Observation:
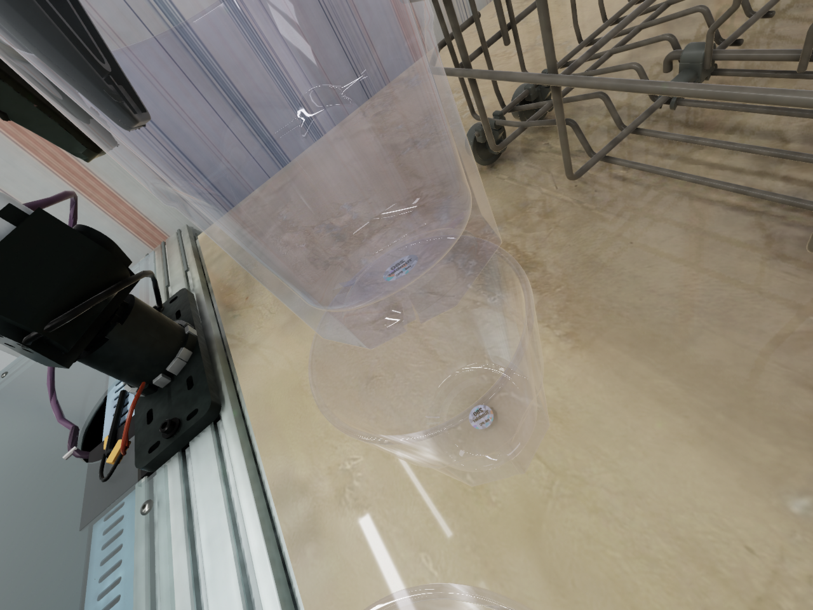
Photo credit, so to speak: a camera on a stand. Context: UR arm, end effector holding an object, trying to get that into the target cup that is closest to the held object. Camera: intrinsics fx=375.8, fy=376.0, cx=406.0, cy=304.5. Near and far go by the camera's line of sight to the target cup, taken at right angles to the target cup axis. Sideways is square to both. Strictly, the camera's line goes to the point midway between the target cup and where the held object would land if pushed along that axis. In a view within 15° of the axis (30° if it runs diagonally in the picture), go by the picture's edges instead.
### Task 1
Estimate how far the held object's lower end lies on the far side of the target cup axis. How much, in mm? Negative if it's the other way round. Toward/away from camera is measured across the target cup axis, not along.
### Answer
1.7
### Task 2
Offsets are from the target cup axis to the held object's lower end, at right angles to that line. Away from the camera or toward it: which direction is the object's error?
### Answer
Away from the camera.
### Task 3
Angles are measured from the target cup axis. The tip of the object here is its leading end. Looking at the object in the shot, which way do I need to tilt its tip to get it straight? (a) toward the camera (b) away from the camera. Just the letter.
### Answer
b
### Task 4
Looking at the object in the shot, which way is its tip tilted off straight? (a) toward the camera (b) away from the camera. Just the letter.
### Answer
a
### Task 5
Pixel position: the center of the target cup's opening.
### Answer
(408, 321)
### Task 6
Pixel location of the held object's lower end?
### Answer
(405, 275)
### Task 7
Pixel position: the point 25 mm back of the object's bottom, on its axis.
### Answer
(361, 208)
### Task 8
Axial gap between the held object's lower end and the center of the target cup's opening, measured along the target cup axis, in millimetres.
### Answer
16.0 mm
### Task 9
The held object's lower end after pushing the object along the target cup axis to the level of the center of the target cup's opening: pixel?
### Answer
(425, 304)
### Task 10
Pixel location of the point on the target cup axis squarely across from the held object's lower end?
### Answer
(387, 292)
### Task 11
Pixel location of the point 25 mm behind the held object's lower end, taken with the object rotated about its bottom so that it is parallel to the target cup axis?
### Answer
(365, 216)
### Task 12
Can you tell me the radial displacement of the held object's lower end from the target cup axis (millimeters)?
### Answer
8.1
